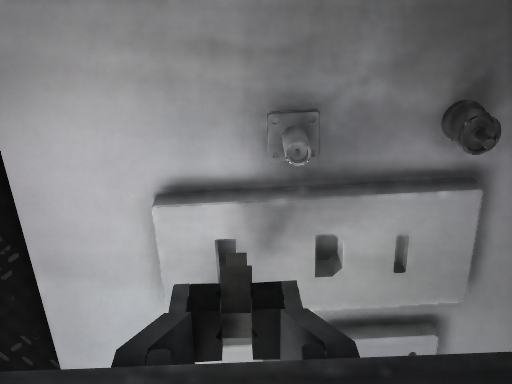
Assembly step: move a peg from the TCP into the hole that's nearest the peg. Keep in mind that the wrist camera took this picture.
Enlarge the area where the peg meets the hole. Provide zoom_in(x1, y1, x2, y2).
zoom_in(130, 190, 300, 360)
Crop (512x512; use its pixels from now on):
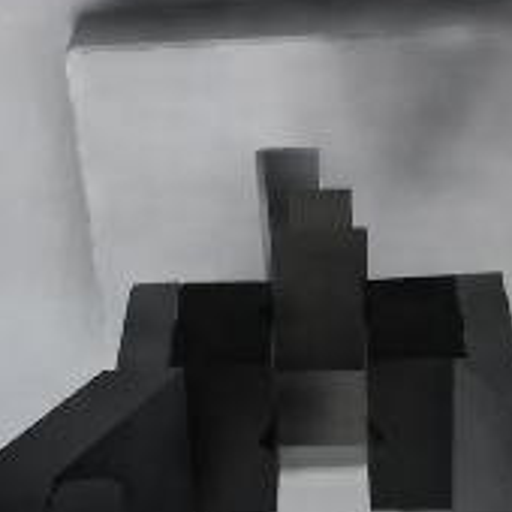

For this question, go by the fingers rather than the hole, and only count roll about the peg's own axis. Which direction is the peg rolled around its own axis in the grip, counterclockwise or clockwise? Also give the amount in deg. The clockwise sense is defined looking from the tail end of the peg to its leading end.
1° clockwise

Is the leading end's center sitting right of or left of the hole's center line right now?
right

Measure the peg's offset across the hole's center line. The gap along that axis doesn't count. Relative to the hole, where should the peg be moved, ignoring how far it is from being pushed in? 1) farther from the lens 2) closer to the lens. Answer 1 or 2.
1

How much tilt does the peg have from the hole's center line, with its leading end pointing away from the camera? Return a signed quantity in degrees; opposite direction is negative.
-1

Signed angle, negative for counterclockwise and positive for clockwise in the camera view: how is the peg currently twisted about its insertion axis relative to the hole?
2°

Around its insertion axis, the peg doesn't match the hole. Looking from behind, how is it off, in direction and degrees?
Clockwise by 2°
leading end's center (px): [322, 255]
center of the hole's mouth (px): [291, 216]
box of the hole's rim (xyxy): [255, 146, 326, 283]
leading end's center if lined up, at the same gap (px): [289, 280]
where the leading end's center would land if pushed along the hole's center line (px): [322, 193]
